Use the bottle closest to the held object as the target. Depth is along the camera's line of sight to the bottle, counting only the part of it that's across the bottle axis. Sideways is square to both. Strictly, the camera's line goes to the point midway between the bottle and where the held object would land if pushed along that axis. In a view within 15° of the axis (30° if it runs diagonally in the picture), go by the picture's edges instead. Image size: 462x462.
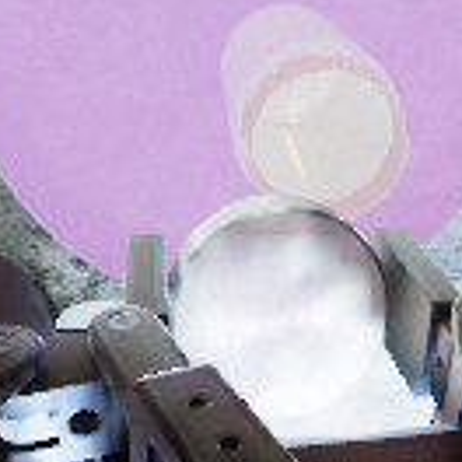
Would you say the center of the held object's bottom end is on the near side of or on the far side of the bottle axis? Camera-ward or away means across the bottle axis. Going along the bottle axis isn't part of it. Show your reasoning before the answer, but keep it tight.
Leading end at [271, 297], bottle at [328, 146]
Gap along the axis ≈ 22.4 mm
Pushed straight on, it lands at [263, 252]
Its miss has a component of 80.2 px to the far side
Scale that way ≈ 3.99 px/mm
Offset = 80.2 / 3.99 = 20.1 mm
=> Far side
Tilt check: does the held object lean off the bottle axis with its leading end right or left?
Left
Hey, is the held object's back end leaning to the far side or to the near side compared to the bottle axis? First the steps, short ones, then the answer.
Leading end at [271, 297]
10 mm back along its center line: [279, 312]
If it were straight, that would be at [275, 321]
The difference has a component of 6.5 px to the near side
At about 4.3 px/mm, that's 6.5 / 4.3 = 1.5 mm
Its back end leans asin(1.5 / 10) = 9° that way, so its leading end points to the far side
=> Near side
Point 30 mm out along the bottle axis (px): [353, 193]
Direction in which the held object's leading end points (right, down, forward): [0.01, -0.13, 0.99]
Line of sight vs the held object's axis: 20 degrees
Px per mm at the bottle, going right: 4.4
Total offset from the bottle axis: 29.8 mm
